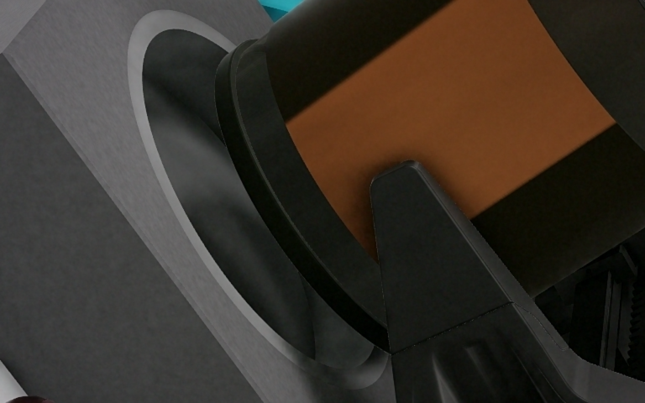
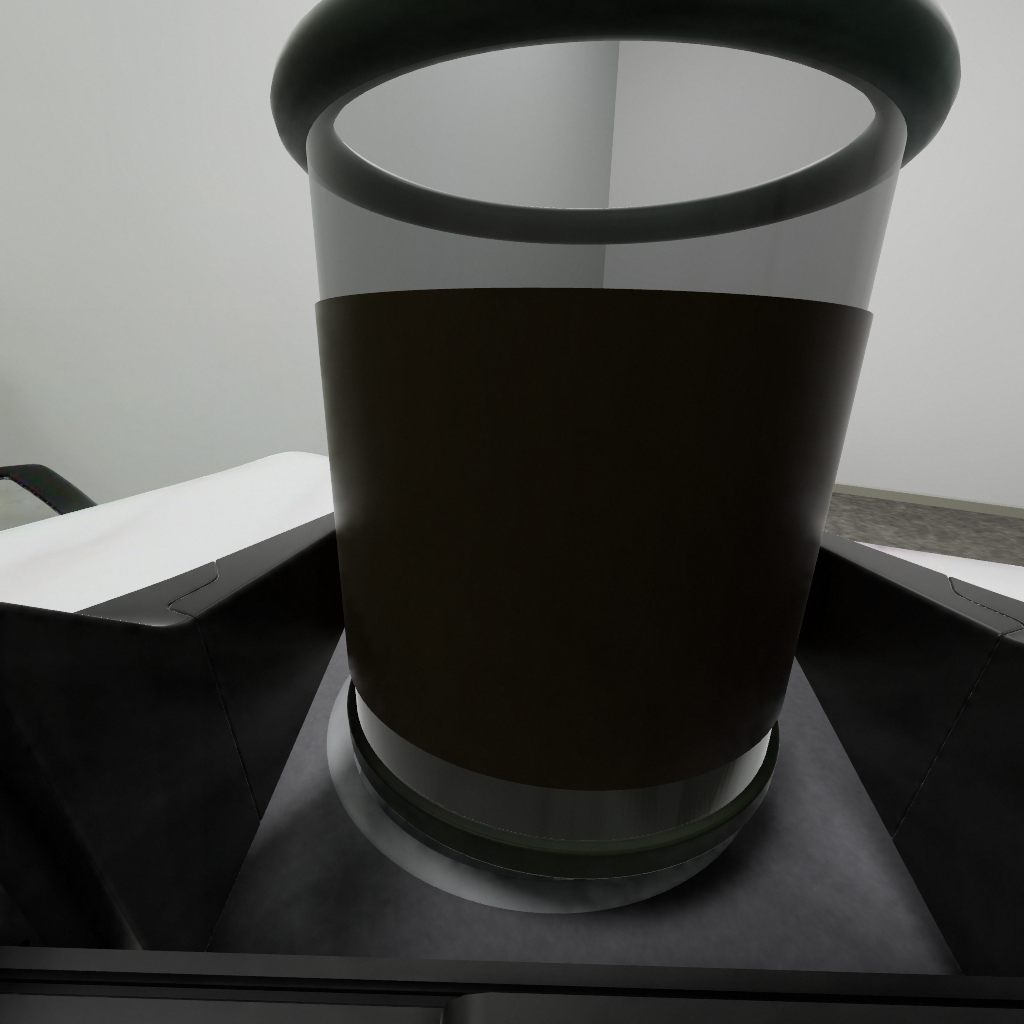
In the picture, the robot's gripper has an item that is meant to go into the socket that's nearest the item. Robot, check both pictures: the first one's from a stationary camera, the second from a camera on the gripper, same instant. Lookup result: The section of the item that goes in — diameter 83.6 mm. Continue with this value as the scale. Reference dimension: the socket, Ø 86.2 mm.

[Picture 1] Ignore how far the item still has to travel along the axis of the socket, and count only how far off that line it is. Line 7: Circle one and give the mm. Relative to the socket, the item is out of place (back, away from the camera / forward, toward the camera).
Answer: Back, away from the camera, 5.8 mm
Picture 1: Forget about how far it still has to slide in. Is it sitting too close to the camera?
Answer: No
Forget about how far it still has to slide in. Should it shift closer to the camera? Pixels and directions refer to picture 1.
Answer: Yes
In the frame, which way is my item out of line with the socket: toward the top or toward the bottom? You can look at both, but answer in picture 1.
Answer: bottom
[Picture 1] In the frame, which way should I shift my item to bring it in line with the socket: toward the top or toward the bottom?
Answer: top
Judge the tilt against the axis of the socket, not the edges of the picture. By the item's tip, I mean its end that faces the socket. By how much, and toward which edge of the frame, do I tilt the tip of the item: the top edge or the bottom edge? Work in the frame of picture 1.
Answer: 4° toward the top edge
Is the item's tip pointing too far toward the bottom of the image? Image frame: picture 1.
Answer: Yes
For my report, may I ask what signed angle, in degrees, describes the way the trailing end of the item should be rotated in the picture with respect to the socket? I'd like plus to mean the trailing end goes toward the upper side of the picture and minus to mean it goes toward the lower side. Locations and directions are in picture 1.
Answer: -4°
